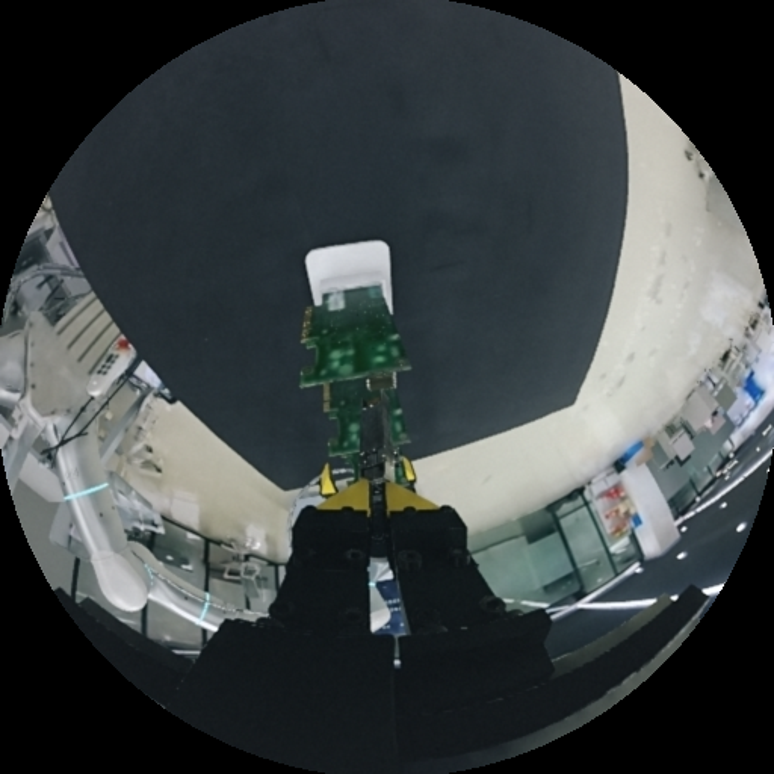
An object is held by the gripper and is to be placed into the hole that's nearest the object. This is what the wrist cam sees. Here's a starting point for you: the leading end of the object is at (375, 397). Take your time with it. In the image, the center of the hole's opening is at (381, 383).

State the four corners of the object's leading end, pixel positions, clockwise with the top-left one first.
(360, 397), (382, 387), (389, 397), (368, 406)

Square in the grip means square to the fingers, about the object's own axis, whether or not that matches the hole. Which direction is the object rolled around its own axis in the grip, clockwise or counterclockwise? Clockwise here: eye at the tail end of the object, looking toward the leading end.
Counterclockwise

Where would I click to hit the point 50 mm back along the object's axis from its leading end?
(376, 474)

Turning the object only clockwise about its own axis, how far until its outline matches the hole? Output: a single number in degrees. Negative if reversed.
23.8

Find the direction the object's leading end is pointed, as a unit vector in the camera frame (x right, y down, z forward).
[-0.04, -0.64, 0.77]

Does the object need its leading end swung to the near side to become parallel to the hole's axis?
Yes

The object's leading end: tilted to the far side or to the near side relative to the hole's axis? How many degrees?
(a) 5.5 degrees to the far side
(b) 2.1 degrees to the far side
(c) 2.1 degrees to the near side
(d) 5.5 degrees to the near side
a

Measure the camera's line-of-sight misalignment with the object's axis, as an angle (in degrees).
42.1 degrees

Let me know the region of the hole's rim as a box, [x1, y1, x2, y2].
[368, 375, 394, 391]

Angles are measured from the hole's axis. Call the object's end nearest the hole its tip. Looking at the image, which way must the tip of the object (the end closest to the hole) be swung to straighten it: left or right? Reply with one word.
left

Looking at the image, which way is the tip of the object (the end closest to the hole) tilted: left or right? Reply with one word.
right

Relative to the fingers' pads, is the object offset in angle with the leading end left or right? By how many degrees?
Left, 1.2 degrees

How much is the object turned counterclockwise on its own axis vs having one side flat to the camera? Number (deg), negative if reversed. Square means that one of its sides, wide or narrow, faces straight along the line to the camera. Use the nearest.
29.0

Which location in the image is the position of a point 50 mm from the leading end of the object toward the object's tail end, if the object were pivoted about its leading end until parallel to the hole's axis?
(390, 477)

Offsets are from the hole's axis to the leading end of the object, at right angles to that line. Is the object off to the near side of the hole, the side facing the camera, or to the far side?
far

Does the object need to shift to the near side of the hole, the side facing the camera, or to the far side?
near
